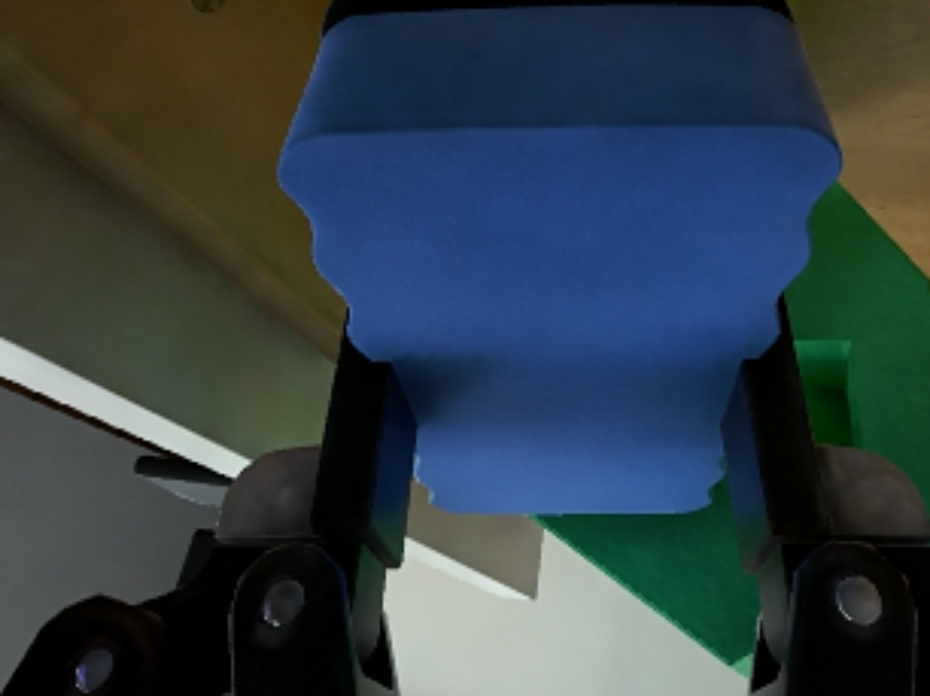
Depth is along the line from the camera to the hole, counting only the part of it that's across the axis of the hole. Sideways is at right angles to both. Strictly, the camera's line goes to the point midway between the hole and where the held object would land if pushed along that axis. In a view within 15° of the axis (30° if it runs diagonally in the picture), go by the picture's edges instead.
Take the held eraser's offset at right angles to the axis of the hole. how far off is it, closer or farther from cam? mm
closer, 1.8 mm
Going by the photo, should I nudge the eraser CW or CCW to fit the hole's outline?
Nudge it 6° CW.
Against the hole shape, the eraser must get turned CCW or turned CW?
CW
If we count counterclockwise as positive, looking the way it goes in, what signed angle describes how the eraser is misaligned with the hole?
6°
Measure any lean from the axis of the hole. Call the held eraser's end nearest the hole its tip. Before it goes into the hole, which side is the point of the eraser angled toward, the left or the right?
It's angled toward the left.
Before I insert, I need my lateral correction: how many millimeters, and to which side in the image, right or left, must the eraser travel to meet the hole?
34.7 mm, right
